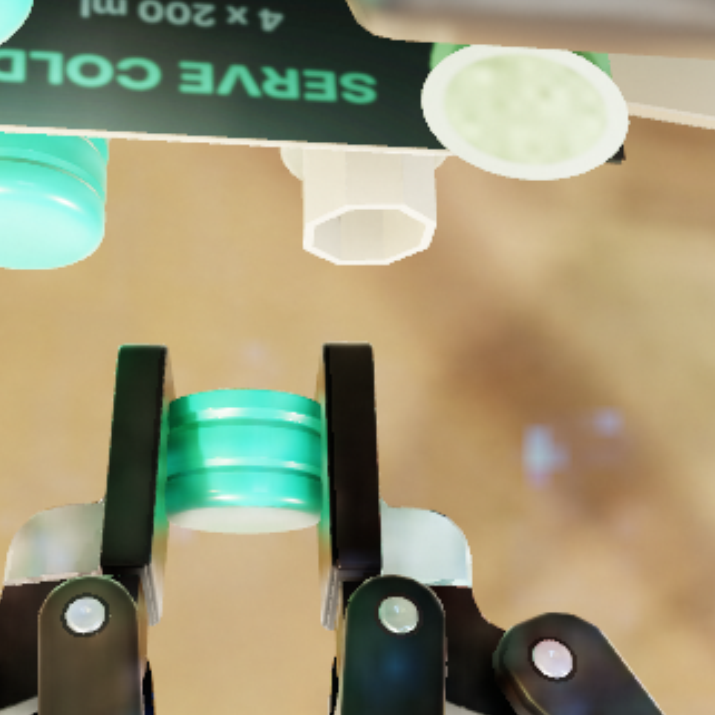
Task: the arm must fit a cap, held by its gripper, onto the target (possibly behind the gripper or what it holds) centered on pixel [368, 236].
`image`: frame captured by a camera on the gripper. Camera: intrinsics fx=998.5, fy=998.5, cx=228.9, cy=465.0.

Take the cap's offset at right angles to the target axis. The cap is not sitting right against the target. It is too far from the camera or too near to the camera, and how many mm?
Too far from the camera, by 8.6 mm.
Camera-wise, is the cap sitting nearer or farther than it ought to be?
farther
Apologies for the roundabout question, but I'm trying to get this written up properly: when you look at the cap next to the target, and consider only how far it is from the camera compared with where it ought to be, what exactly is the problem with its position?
It's too far from the camera
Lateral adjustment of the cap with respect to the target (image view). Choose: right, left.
Right
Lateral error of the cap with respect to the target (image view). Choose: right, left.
Left
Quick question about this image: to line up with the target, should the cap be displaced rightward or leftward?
It should be displaced rightward.
